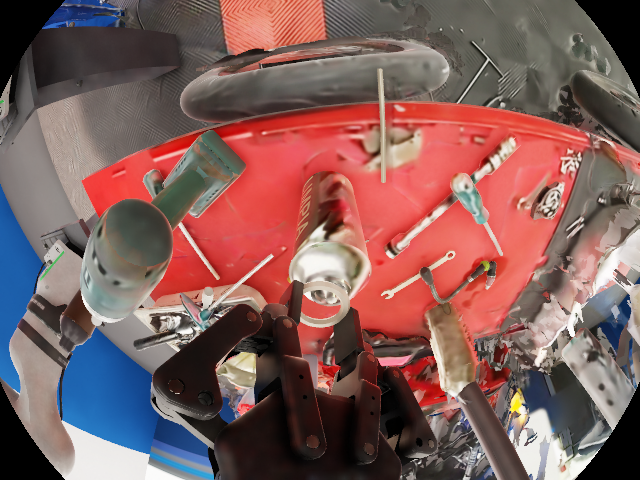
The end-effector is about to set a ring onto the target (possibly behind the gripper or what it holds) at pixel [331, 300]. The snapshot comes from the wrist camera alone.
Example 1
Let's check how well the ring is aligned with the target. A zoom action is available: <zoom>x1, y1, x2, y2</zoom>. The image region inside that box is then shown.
<zoom>270, 250, 370, 350</zoom>
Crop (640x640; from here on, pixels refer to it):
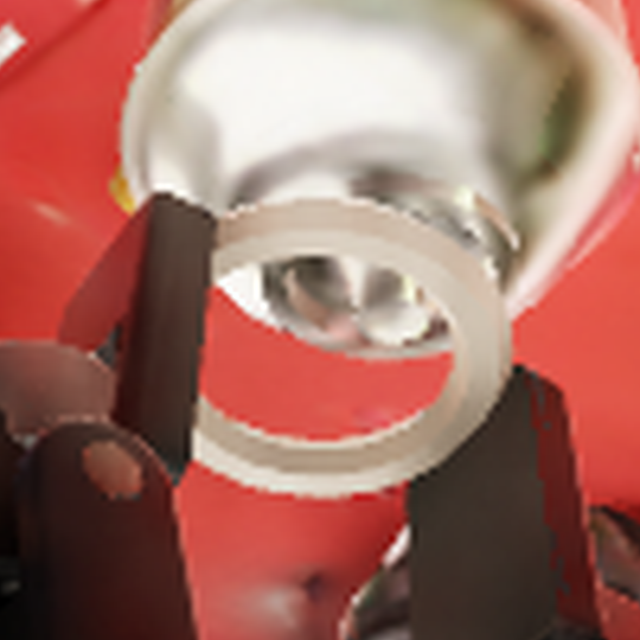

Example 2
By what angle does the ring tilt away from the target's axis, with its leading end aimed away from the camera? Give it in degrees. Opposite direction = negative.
11

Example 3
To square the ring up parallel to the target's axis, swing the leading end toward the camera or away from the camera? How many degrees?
toward, 11 deg

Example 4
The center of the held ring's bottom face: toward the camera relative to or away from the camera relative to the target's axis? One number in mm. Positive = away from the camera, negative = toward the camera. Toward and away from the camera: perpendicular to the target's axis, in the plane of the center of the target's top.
-4

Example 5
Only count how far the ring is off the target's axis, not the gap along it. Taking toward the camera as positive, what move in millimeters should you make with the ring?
-4 mm

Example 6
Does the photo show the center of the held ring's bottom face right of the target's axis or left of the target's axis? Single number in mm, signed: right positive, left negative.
-8

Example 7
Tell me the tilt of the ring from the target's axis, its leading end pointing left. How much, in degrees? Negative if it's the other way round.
0

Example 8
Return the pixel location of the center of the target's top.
(391, 320)

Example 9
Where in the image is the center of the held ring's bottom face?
(318, 338)

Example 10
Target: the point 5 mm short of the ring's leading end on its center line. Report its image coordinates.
(317, 369)

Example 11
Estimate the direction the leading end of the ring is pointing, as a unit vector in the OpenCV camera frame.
[0.02, -0.45, 0.89]

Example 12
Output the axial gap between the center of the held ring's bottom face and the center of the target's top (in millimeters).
6 mm

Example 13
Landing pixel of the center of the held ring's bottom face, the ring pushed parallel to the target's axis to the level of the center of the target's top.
(319, 296)
